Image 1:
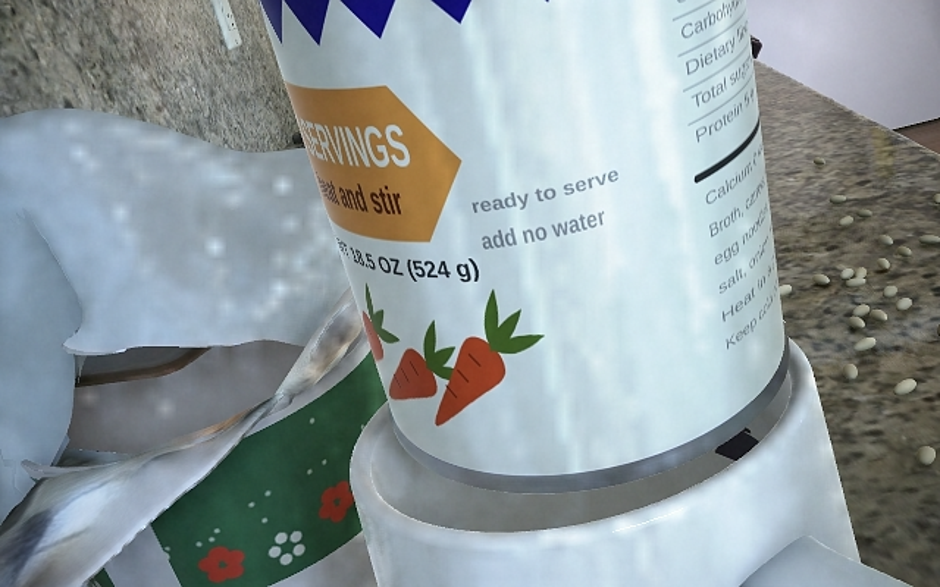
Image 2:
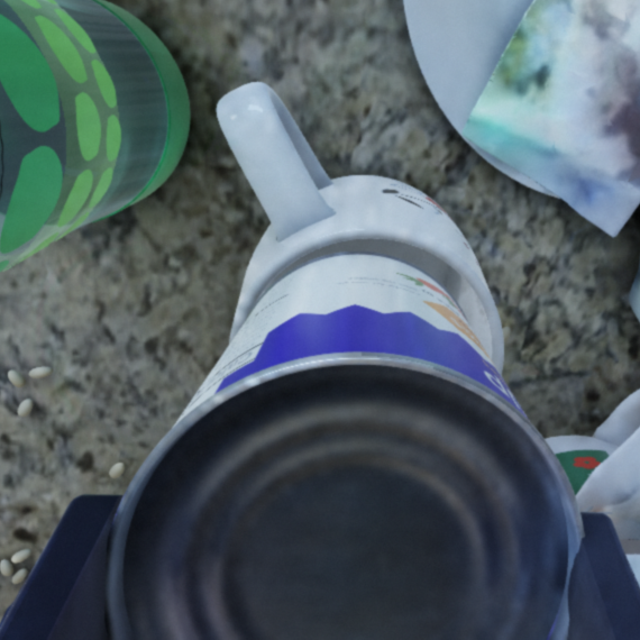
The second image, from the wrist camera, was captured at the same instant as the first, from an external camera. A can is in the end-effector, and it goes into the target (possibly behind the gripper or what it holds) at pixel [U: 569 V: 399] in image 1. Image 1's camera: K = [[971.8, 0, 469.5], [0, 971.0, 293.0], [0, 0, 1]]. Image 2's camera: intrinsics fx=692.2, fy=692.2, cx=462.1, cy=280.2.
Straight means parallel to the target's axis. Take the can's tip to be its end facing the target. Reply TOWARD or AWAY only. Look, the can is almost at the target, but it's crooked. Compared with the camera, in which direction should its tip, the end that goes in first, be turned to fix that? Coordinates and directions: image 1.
TOWARD
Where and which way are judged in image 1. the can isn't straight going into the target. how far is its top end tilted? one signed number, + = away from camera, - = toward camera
-6°
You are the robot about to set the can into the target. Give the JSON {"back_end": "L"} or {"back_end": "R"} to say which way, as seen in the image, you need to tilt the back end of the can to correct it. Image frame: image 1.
{"back_end": "L"}
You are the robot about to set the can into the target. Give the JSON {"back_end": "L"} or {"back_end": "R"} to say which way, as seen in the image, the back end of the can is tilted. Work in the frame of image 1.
{"back_end": "R"}
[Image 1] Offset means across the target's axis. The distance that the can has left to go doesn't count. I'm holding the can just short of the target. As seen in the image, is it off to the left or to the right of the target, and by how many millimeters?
To the right, 3.9 mm
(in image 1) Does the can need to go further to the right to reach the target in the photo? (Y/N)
N
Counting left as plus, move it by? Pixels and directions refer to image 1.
3.9 mm
